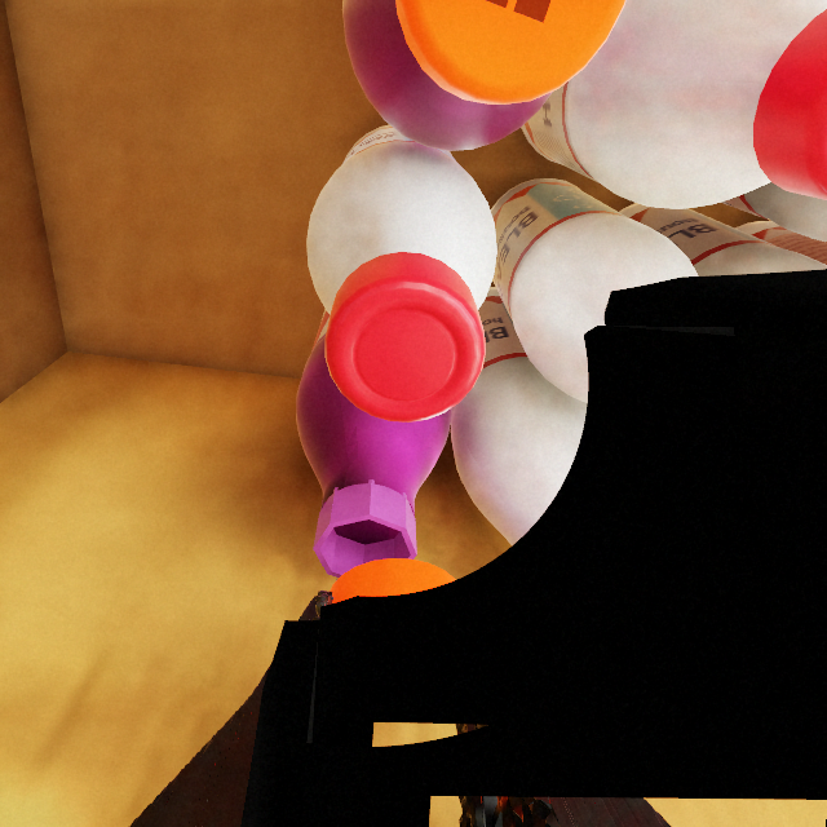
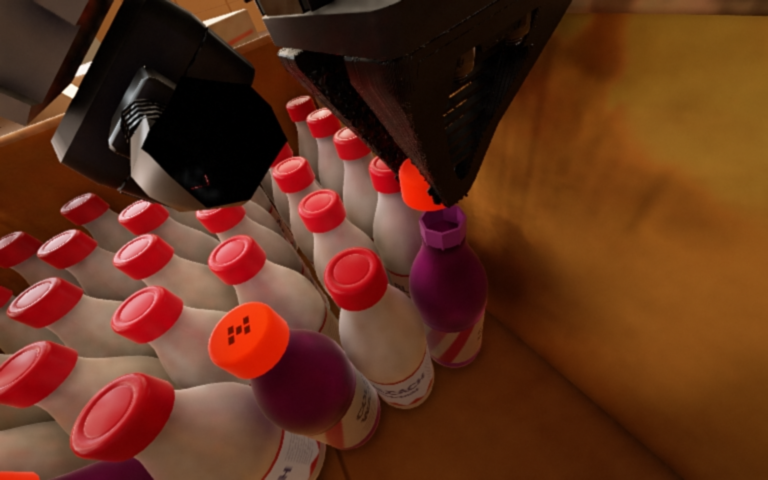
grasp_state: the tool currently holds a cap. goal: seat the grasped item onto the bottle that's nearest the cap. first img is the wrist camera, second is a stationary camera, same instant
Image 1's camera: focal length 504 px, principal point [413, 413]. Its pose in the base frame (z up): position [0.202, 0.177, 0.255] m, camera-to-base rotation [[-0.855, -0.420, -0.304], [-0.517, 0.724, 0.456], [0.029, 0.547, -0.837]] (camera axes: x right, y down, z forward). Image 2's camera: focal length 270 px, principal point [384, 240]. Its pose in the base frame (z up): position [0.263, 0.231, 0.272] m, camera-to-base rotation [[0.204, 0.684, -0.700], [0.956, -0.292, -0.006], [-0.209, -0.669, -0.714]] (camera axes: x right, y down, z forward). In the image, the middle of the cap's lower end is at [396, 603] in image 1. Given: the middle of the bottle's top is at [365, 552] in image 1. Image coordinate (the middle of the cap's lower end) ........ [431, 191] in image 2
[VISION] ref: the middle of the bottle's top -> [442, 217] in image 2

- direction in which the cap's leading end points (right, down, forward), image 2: [0.20, 0.67, 0.71]
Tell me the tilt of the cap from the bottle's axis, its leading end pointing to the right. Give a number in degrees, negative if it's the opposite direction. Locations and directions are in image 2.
-1
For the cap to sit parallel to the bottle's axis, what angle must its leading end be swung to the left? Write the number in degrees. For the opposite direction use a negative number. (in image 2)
-1
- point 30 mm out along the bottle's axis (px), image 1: [357, 673]
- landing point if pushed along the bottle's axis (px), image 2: [433, 210]
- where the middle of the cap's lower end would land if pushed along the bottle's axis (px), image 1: [396, 556]
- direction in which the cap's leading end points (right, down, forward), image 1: [-0.02, -0.56, 0.83]
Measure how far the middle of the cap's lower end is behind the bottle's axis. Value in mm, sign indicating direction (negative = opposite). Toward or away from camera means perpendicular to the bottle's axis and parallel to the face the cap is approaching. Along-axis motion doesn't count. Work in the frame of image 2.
6.3
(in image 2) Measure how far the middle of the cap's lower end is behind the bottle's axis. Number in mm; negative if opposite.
6.3
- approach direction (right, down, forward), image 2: [0.21, 0.67, 0.71]
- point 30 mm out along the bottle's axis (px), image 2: [438, 169]
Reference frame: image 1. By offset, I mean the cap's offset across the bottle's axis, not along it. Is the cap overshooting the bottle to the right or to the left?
right
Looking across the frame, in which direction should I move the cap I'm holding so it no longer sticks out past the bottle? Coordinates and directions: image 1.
To the left.
